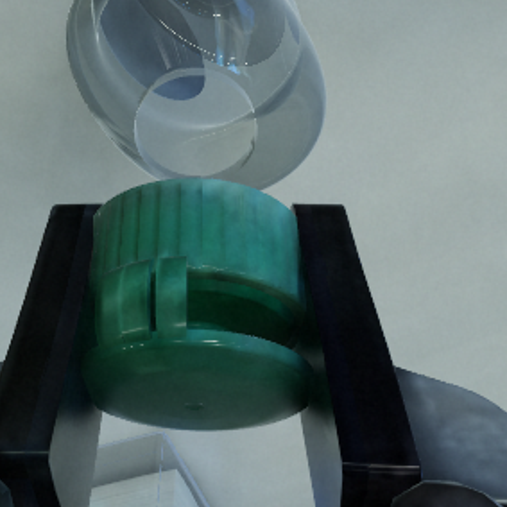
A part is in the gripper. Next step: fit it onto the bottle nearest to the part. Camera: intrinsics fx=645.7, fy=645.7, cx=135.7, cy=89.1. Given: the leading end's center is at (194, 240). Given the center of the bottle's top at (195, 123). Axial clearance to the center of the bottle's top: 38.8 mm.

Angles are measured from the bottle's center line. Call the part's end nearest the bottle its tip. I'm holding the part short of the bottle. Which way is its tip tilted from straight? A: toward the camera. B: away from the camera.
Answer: A
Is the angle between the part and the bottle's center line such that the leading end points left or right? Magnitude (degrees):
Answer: left, 1°
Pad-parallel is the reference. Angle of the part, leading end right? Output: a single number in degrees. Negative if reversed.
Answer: 0
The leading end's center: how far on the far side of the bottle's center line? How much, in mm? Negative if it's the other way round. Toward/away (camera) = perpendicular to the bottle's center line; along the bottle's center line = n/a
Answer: +0.1
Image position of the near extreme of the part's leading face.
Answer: (196, 176)
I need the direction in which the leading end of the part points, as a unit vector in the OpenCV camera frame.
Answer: [0.06, -0.72, 0.69]
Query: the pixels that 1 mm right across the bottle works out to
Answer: 5.1
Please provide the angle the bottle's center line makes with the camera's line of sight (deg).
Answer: 25°
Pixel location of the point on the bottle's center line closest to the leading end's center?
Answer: (192, 239)
